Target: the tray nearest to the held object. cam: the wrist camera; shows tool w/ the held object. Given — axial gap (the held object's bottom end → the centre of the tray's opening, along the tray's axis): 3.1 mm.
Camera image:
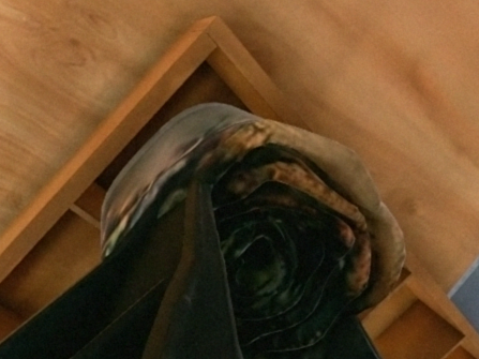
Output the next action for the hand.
Shift the held object 2.9 mm right and 7.3 mm toward the top of the picture. Then guide it straight in.

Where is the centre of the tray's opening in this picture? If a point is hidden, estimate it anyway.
(216, 191)

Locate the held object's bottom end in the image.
(211, 211)

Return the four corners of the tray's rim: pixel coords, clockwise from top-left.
(217, 43), (335, 182), (215, 303), (71, 203)

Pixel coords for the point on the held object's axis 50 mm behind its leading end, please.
(252, 270)

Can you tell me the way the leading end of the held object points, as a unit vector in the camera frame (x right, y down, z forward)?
[-0.29, -0.36, 0.89]

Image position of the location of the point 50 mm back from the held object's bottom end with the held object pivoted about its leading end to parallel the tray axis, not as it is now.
(252, 273)

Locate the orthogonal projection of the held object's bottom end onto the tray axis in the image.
(218, 194)

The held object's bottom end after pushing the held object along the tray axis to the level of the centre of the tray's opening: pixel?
(209, 208)
